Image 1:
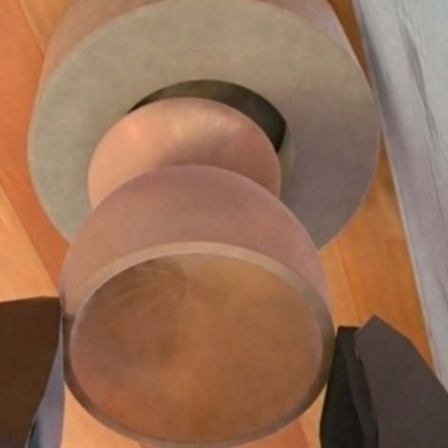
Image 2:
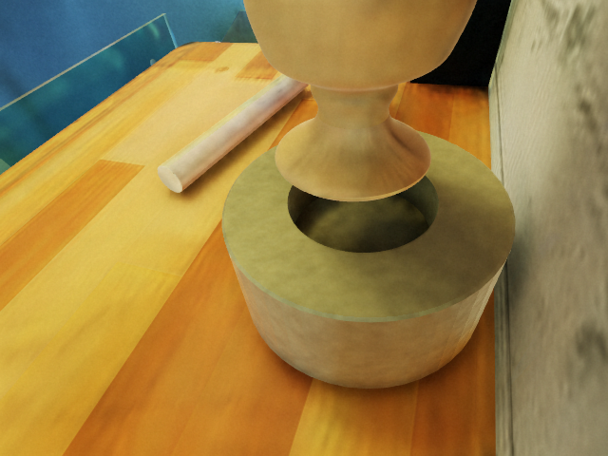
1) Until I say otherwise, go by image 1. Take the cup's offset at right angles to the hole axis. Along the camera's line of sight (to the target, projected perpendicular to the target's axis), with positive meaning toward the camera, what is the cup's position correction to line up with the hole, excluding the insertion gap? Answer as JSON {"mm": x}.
{"mm": -2.4}
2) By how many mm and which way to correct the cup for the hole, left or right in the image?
4.4 mm right
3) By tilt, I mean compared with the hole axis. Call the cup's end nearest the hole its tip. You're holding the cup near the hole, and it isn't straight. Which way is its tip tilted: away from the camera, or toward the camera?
away
